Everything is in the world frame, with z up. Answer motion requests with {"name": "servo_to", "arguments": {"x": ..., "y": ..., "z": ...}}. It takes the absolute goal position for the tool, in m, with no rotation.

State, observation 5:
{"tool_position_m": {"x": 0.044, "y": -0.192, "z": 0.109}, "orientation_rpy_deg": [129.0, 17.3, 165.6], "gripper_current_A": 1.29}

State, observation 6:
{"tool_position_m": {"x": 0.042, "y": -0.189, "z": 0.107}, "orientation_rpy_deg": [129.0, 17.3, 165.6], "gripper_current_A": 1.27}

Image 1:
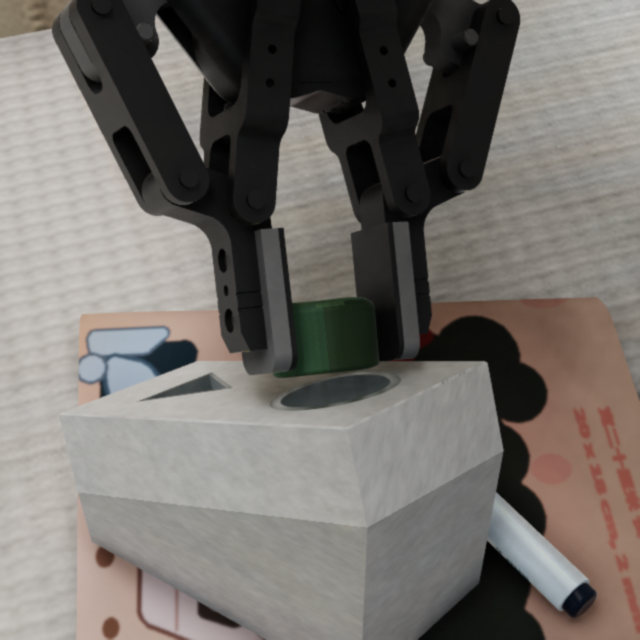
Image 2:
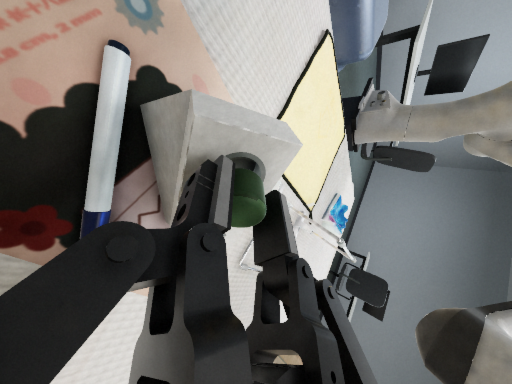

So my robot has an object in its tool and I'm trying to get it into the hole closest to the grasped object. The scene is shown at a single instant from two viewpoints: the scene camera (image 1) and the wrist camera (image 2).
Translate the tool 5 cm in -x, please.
{"name": "servo_to", "arguments": {"x": -0.008, "y": -0.189, "z": 0.107}}

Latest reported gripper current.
1.27 A

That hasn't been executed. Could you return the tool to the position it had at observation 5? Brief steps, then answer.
Now at {"x": 0.042, "y": -0.189, "z": 0.107}
Move by {"x": 0.002, "y": -0.003, "z": 0.002}
x: 0.042 + 0.002 = 0.044
y: -0.189 - 0.003 = -0.192
z: 0.107 + 0.002 = 0.109
=> {"name": "servo_to", "arguments": {"x": 0.044, "y": -0.192, "z": 0.109}}
